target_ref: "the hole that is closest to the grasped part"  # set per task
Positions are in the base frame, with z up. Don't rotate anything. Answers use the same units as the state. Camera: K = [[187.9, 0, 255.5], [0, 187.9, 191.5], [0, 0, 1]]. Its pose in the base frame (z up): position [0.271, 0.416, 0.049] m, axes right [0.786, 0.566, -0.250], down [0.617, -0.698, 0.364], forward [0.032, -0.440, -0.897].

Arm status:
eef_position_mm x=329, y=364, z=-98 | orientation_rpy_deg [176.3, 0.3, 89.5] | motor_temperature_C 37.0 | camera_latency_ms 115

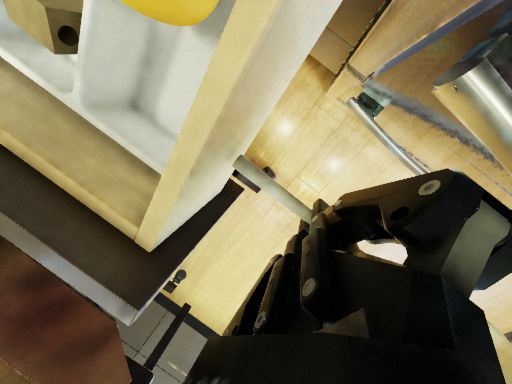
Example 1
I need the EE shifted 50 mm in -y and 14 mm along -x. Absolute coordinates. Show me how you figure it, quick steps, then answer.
Now at x=329, y=364, z=-98
Move by x=-14, y=-50, z=0
x: 329 - 14 = 315
y: 364 - 50 = 314
z: -98 + 0 = -98
Answer: x=315, y=314, z=-98

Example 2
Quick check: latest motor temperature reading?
37.0 C

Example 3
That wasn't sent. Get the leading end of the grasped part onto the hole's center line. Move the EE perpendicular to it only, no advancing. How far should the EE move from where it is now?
x=0, y=-3, z=3
